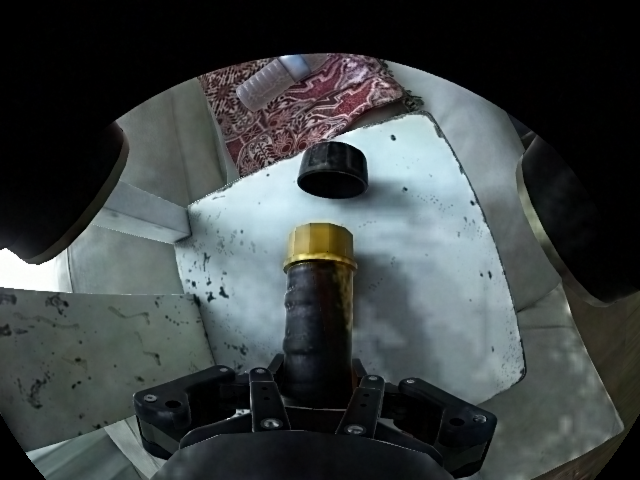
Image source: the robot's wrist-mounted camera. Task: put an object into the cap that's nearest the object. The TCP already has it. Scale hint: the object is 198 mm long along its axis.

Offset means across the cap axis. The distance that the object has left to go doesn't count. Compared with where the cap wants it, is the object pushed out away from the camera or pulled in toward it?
Pushed out
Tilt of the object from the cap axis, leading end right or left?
left
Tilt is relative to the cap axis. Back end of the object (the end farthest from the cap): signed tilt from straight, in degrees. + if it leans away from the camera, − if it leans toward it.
-14°
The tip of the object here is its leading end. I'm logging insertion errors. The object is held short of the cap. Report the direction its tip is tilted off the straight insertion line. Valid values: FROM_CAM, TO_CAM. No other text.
FROM_CAM
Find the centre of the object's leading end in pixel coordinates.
[321, 238]
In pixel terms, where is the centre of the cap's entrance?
[332, 186]
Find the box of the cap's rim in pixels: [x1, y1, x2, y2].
[300, 171, 364, 198]
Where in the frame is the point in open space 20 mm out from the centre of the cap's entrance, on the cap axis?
[330, 212]
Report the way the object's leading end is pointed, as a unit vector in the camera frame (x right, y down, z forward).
[0.02, -0.90, 0.43]
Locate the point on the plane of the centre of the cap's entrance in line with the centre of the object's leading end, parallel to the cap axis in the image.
[325, 190]
